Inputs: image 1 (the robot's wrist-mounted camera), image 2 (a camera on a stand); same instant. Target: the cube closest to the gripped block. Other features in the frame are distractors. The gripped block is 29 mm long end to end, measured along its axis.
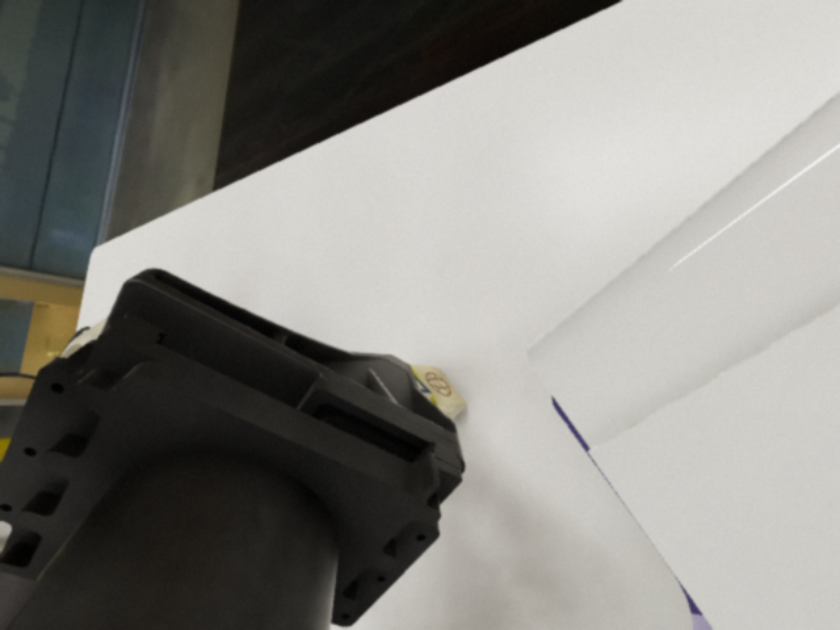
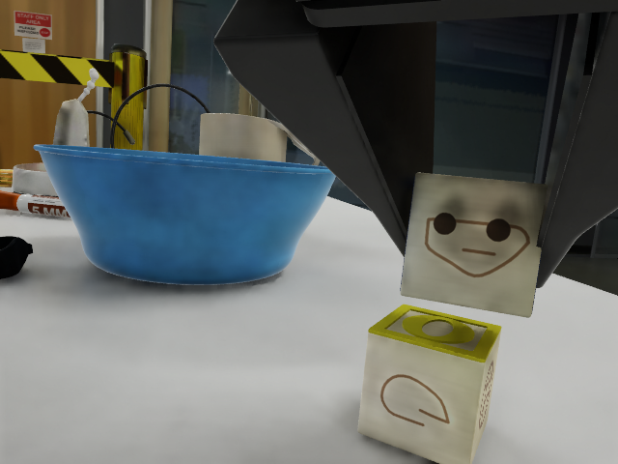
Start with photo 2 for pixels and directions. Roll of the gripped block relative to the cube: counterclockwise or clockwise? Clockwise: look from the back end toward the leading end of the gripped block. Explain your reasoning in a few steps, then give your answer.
Across its leading end, its midline runs from (406, 285) to (525, 305)
Matched to the cube, that would run from (408, 284) to (525, 307)
So it's rolled about 10° counterclockwise
=> counterclockwise
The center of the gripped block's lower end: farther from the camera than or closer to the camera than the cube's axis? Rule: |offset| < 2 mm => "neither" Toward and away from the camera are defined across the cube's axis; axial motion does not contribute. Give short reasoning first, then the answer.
Photo 2: leading end at (463, 295), cube at (437, 327)
Photo 1: leading end at (402, 398), cube at (406, 402)
Let g be the gap along the axis, d the offset away from photo 2's camera, and s the offset to the right in photo 2
s ≈ 5.4 mm
In photo 2 it looks 9.1 mm out along the axis: 0.95 g + 0.31 d - 0.01 s = 9.1
In photo 1 it looks -1.7 mm across the axis (down is positive): -0.63 d - 0.78 s = -1.7
Solving: g = 10.9 mm, d = -4.0 mm
=> closer
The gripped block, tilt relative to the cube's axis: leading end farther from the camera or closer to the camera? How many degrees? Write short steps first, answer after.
If it were straight, the gripped block would be seen about 76° from end-on
It's seen about 80° from end-on
Its back end leans 80 - 76 = 4° farther from the camera, so its leading end points closer to the camera
=> closer, 4°
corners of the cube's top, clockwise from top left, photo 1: (408, 362), (437, 404), (403, 442), (377, 399)
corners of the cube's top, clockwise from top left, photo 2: (366, 328), (402, 303), (502, 325), (485, 360)
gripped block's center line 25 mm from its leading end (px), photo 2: (477, 198)
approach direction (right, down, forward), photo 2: [-0.08, 0.98, 0.15]
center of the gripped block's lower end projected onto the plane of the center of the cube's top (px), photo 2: (458, 336)
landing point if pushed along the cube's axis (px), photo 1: (415, 398)
